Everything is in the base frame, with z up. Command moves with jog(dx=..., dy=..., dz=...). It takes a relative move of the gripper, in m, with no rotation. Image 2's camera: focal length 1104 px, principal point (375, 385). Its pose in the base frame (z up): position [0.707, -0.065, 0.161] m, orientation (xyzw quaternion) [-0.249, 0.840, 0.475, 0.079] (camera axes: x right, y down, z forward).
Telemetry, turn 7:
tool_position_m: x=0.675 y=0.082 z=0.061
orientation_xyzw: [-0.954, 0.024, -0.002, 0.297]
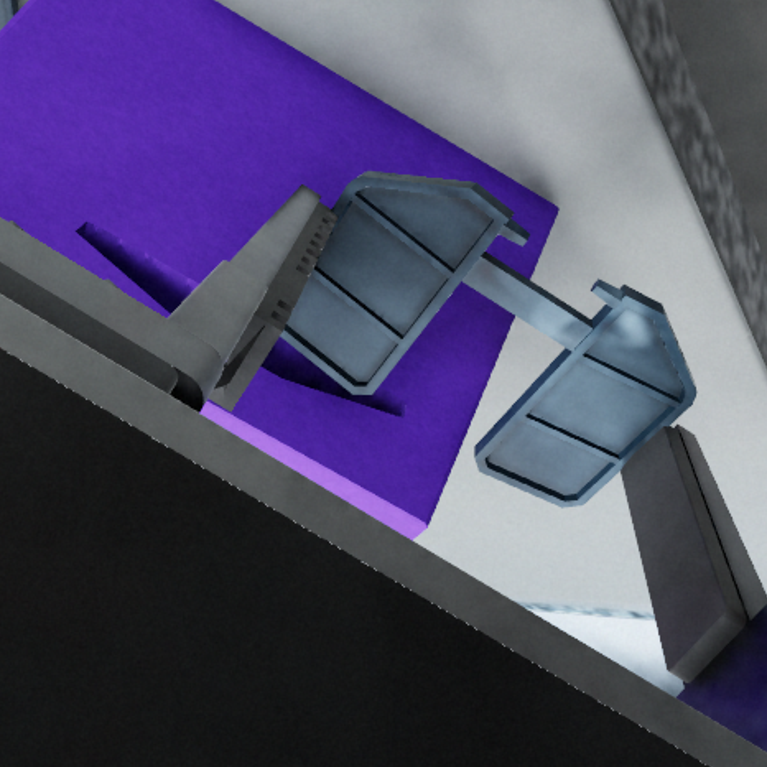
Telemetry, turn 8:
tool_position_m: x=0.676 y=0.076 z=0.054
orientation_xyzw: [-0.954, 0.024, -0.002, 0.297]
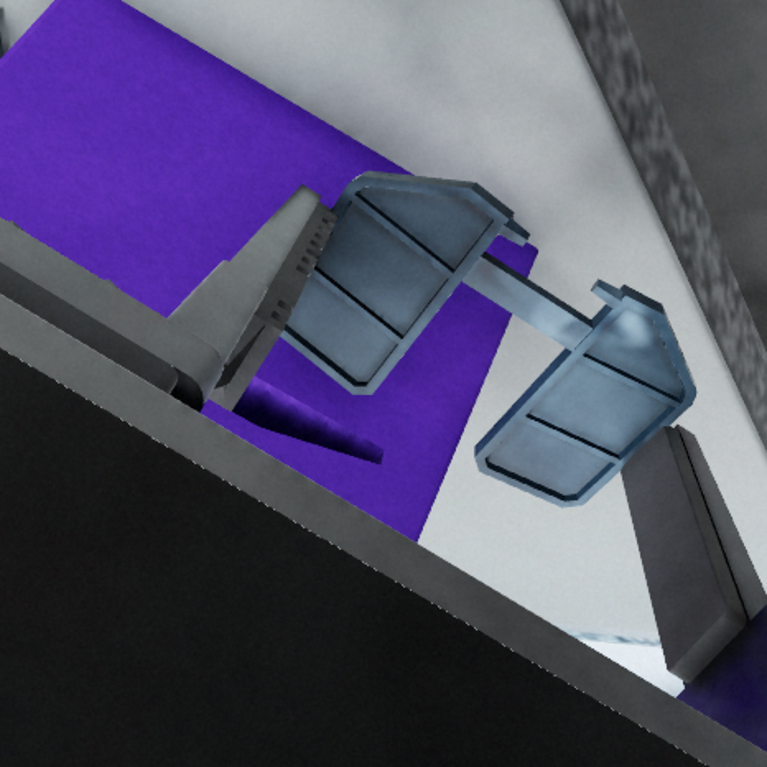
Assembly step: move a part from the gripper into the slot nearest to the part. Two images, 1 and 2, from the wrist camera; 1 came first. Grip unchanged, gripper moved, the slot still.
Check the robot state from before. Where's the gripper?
x=0.676 y=0.076 z=0.054

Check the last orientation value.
[-0.954, 0.024, -0.002, 0.297]

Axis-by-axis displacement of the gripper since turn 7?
x=0.001 y=-0.006 z=-0.007
